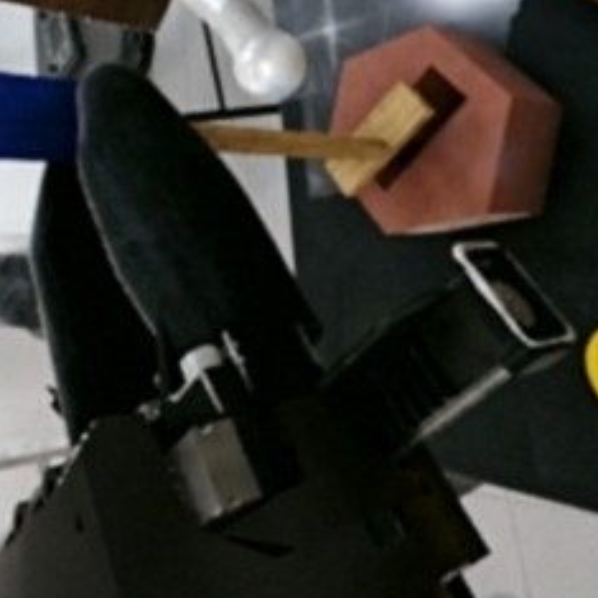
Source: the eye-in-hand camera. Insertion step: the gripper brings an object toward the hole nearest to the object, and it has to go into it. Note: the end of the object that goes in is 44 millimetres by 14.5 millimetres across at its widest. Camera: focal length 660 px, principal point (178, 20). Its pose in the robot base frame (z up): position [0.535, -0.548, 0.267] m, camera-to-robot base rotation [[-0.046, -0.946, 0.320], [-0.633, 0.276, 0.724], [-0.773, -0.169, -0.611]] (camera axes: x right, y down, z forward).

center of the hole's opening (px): (407, 128)
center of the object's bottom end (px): (381, 140)
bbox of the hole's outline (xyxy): [354, 63, 467, 192]
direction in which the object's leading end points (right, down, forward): [0.77, 0.16, 0.61]
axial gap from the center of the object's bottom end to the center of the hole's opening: 19.1 mm
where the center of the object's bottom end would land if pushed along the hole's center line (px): (411, 143)
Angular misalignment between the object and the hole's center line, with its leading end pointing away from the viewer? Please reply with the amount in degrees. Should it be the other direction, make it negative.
0
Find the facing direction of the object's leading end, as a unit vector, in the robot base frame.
[0.01, 0.00, -1.00]
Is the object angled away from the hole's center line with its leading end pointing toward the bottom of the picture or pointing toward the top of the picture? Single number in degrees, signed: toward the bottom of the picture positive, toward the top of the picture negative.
0
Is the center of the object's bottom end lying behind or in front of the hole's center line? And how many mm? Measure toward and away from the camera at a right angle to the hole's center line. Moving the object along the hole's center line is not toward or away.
1.8 mm in front
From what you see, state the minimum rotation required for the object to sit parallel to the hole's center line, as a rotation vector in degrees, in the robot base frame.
[0, 0, 0]
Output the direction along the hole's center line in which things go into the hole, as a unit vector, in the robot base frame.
[0.00, 0.00, -1.00]
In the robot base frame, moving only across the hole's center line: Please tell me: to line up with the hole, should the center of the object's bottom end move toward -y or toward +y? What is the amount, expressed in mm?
0.5 mm +y
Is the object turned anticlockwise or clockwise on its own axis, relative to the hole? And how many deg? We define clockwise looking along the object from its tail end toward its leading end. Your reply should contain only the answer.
3 degrees clockwise
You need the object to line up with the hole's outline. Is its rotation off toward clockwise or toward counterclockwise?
It's off toward clockwise.
